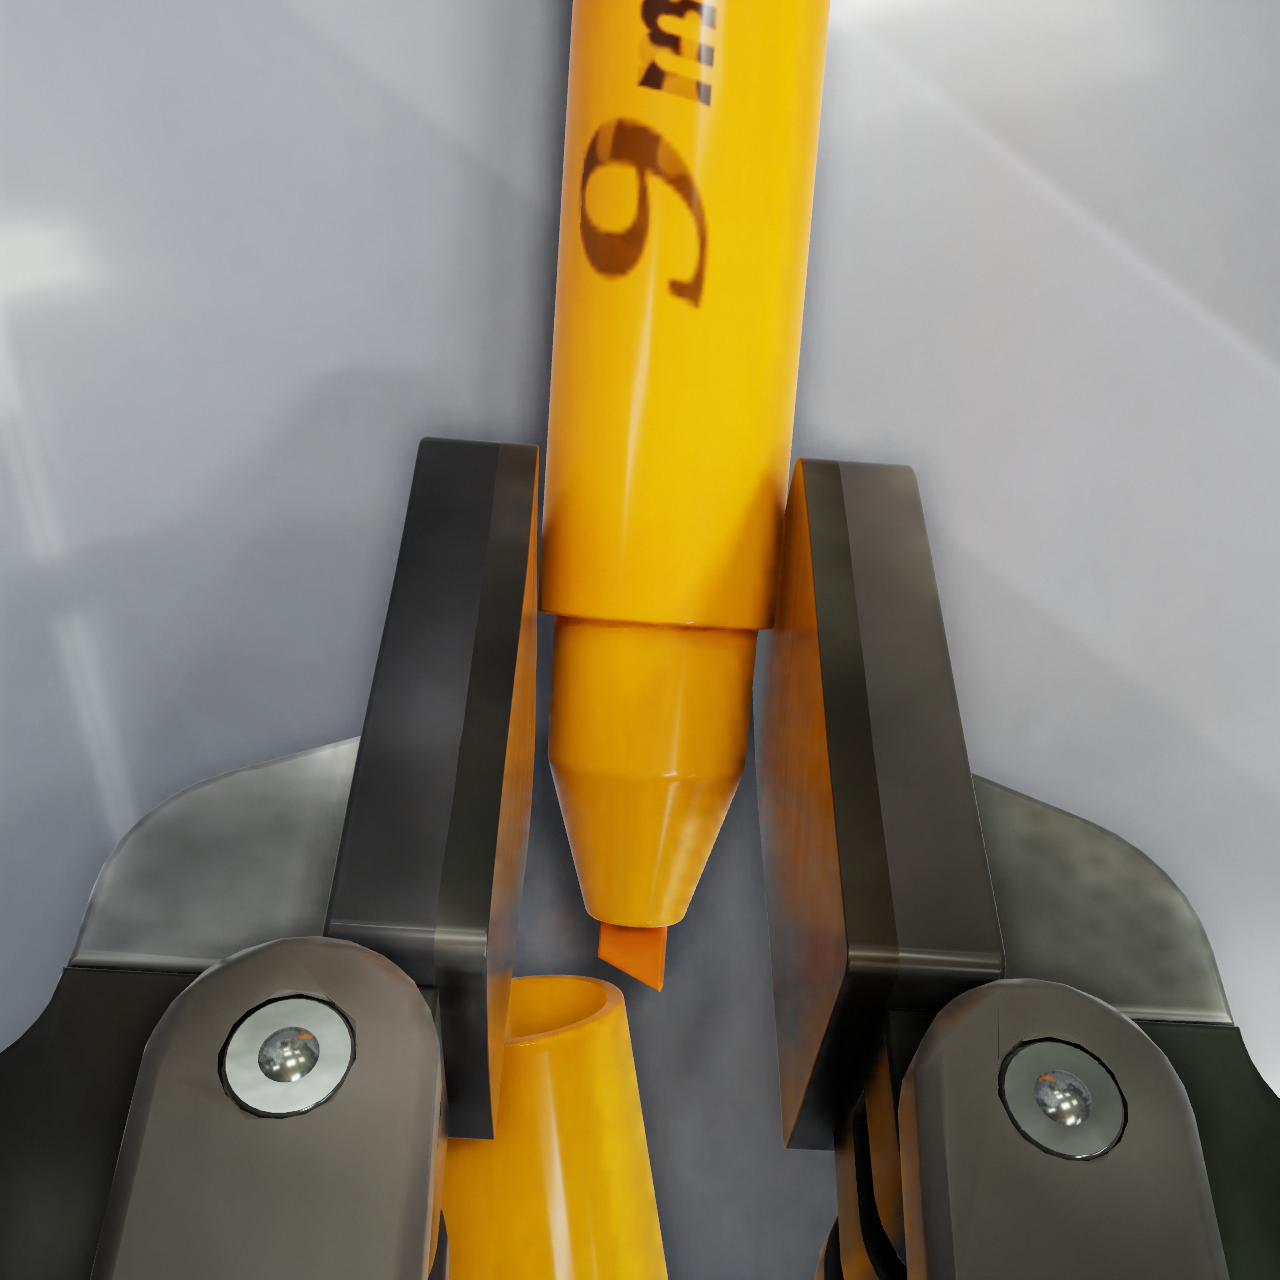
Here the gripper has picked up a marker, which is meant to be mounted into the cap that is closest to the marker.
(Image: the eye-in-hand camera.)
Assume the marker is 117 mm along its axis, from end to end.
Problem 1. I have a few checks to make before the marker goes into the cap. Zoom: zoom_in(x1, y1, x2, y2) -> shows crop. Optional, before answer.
zoom_in(280, 580, 940, 1240)
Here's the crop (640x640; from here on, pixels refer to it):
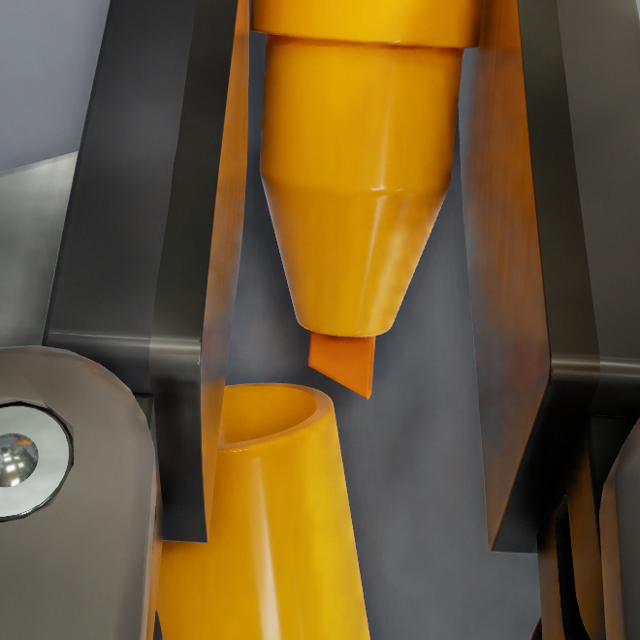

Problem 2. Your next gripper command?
Swing the marker's back end 10 degrees left, pivoting on its leading end. Move the marker 8.9 mm left and 3.5 mm away from the camera. Then push it straight in.

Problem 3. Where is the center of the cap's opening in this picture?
(227, 414)

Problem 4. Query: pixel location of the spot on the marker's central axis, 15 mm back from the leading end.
(361, 190)

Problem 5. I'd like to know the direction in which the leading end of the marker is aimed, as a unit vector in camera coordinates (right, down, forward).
[-0.07, 1.00, 0.05]

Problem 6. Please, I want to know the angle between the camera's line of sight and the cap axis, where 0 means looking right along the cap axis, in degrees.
73 degrees

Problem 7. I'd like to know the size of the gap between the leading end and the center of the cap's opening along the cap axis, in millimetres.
1.5 mm

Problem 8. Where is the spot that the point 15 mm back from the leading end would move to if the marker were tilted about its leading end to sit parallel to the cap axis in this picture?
(325, 191)

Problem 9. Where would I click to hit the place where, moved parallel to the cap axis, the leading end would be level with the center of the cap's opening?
(348, 413)
